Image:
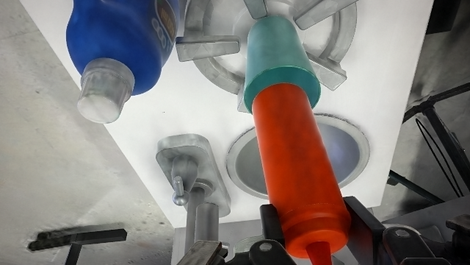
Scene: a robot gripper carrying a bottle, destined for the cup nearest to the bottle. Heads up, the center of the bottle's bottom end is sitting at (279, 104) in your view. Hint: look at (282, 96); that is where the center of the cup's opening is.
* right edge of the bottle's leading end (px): (307, 98)
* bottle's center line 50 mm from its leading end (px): (296, 168)
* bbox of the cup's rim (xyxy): [245, 66, 319, 121]
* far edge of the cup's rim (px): (285, 121)
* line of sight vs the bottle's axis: 43 degrees
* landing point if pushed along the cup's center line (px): (278, 97)
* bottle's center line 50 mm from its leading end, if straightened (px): (289, 170)
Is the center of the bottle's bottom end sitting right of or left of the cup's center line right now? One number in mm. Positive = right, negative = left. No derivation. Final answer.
-2.3
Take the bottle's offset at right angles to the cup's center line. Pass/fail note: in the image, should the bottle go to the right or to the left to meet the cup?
To the right
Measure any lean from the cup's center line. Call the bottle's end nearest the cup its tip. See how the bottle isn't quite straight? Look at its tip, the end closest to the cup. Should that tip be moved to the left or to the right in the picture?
Right
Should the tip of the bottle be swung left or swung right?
It should be swung right.
